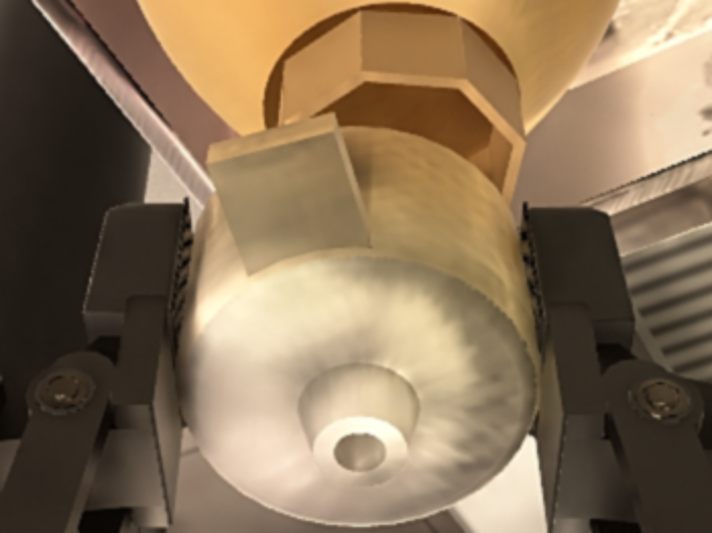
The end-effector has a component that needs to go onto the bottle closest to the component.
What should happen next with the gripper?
Tilt the component's back end 8° away from the viewer, pivoting on its leading end. Shift the component 5.3 mm to the right and 2.0 mm away from the viewer. Then slide it straight on.
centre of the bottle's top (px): (396, 171)
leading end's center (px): (354, 263)
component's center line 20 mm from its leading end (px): (358, 380)
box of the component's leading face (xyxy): [190, 121, 520, 388]
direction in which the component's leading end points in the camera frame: [0.05, -0.57, 0.82]
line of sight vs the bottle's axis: 40°
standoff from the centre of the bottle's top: 18.1 mm
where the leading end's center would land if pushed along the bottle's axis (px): (352, 160)
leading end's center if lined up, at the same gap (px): (402, 275)
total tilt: 8°
